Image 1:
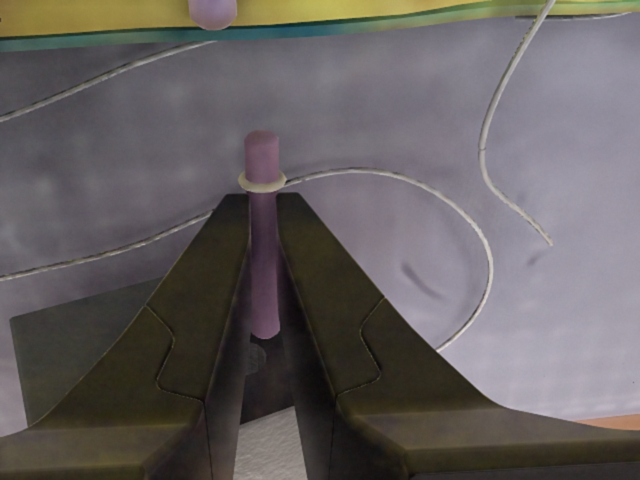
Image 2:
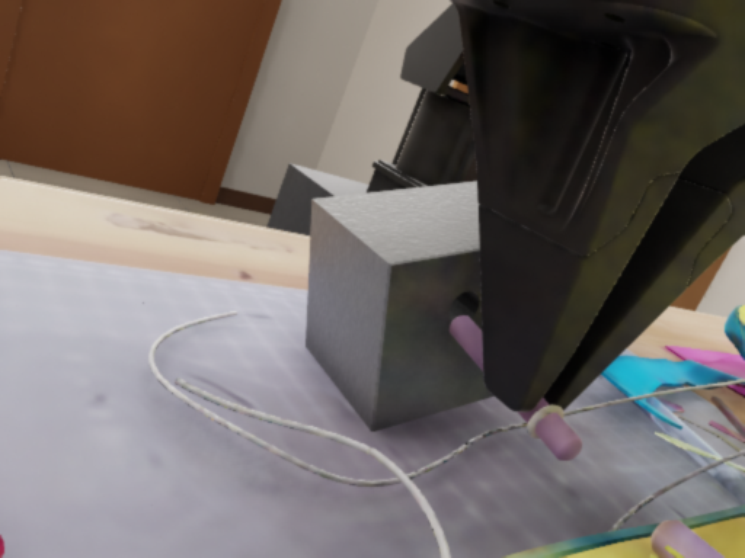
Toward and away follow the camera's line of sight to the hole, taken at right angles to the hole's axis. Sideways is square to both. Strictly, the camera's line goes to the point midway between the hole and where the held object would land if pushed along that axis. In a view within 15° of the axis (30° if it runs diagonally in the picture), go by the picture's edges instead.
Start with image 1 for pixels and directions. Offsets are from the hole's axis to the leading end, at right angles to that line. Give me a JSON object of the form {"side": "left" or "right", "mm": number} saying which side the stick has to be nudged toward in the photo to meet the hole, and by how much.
{"side": "left", "mm": 4}
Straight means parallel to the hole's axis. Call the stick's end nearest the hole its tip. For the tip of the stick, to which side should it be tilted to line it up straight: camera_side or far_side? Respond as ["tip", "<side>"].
["tip", "far_side"]
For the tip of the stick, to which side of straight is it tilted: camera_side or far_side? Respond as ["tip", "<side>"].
["tip", "camera_side"]
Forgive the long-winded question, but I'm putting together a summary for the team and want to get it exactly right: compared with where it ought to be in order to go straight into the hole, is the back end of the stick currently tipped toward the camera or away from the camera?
Away
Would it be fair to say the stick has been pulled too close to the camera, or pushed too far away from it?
pushed
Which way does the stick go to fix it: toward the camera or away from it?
Toward the camera, 2 mm.
